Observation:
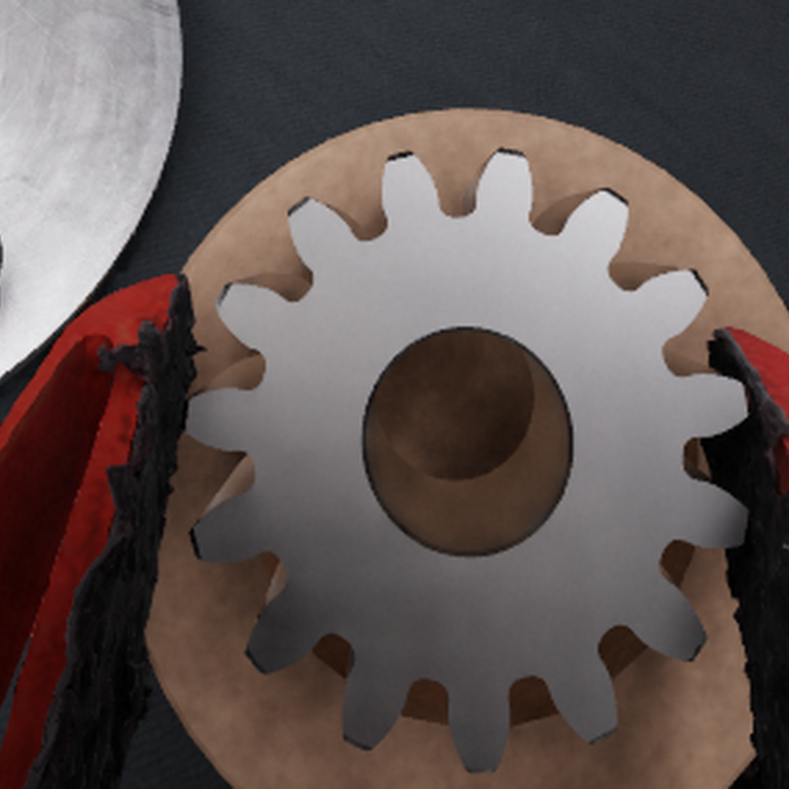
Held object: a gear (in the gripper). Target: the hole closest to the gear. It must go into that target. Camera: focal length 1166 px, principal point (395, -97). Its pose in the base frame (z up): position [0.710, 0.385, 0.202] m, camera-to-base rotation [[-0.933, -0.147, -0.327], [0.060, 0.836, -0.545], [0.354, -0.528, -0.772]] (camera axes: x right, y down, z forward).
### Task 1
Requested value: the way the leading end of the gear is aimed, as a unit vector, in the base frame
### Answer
[-0.36, -0.30, -0.88]

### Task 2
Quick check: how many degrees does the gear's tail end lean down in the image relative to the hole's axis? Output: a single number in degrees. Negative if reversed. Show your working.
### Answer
Leading end at (454, 393)
20 mm back along its center line: (464, 427)
If it were straight, that would be at (465, 434)
The difference has a component of 7.0 px up in the image
At about 13.86 px/mm, that's 7.0 / 13.86 = 0.5 mm
Its tail end leans asin(0.5 / 20) = 1° that way, so its leading end points down in the image
Final answer: -1

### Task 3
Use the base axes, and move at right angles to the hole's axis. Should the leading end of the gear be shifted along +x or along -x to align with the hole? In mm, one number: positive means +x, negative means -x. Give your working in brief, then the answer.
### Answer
Move right ≈ 2.2 mm, along [-0.93, 0.06, 0.36]
Move down in the image ≈ 8.3 mm, along [-0.06, 0.95, -0.32]
x: 2.2 × -0.93 + 8.3 × -0.06 = -2.5 mm
Final answer: -2.5

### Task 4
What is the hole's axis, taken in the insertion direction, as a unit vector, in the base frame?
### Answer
[-0.36, -0.32, -0.88]

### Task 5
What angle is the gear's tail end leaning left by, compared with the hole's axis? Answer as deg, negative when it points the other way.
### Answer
0

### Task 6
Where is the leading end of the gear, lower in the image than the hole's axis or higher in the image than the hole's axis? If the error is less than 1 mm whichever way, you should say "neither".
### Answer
higher

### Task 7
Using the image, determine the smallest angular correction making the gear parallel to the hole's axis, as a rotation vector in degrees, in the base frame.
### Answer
[-1, 0, 1]

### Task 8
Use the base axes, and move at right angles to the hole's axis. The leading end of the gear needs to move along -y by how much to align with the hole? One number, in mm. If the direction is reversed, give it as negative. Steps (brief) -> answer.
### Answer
Move right ≈ 2.2 mm, along [-0.93, 0.06, 0.36]
Move down in the image ≈ 8.3 mm, along [-0.06, 0.95, -0.32]
y: 2.2 × 0.06 + 8.3 × 0.95 = 8.0 mm
Final answer: -8.0

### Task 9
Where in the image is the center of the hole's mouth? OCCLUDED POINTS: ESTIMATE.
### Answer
(475, 473)

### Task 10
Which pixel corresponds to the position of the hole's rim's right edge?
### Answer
(701, 474)

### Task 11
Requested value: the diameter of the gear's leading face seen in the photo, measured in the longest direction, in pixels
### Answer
482 px

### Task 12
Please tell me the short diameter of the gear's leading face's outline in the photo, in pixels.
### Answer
444 px

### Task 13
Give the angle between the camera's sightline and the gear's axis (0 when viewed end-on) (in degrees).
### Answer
7 degrees

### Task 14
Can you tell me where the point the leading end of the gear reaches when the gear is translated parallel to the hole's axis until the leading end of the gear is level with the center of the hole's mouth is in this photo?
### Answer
(451, 383)
